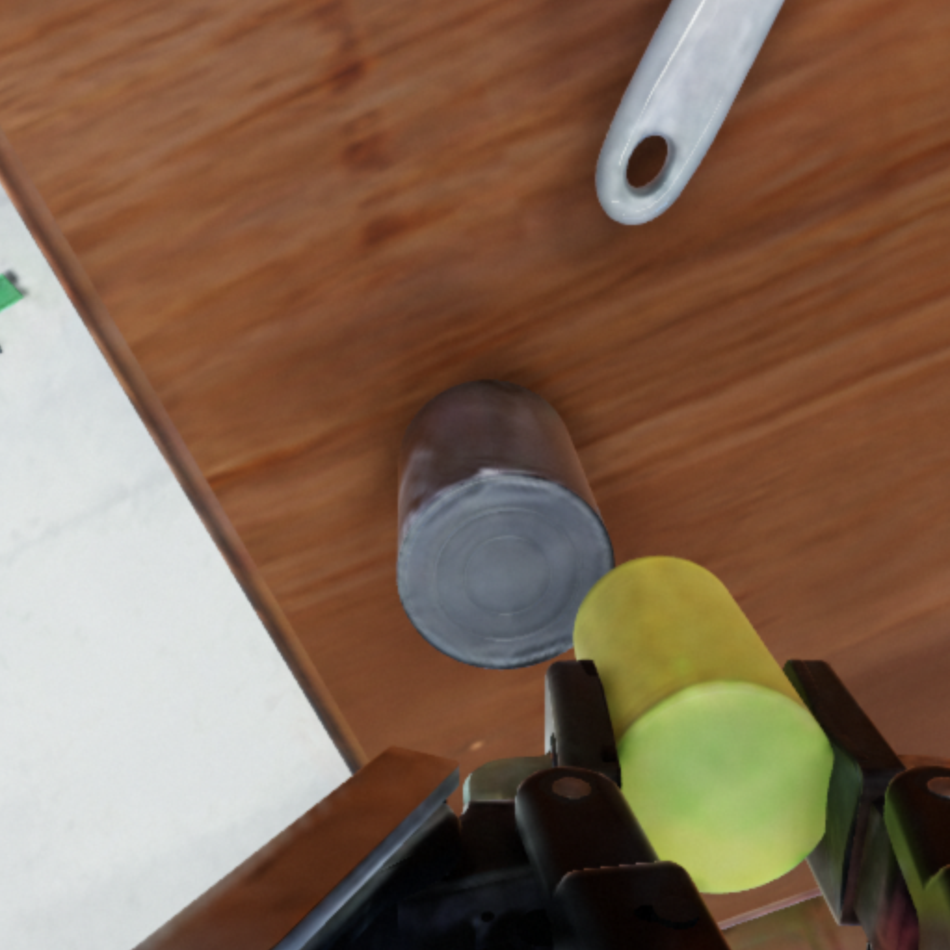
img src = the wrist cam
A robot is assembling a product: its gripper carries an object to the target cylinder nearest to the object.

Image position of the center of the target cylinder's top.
(506, 576)
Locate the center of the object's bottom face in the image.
(655, 633)
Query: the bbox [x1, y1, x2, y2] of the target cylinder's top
[396, 474, 615, 670]
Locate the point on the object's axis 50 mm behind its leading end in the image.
(708, 758)
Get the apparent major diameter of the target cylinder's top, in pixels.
220 px
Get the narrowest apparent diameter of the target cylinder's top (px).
195 px
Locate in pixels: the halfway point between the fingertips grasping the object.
(686, 715)
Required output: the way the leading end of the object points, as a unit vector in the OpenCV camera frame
[0.01, -0.29, 0.96]
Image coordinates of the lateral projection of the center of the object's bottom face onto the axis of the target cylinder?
(517, 637)
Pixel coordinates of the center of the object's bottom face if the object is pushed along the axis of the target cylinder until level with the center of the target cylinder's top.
(631, 573)
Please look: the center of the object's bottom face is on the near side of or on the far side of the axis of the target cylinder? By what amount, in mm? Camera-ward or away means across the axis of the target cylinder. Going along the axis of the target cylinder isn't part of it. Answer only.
far side, 7 mm
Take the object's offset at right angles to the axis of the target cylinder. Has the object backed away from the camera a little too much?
Yes
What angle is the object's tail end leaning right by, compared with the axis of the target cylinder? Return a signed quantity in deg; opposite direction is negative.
-0.8
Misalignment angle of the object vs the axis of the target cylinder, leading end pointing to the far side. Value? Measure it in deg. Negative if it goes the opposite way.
10.3
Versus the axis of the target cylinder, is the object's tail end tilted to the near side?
yes
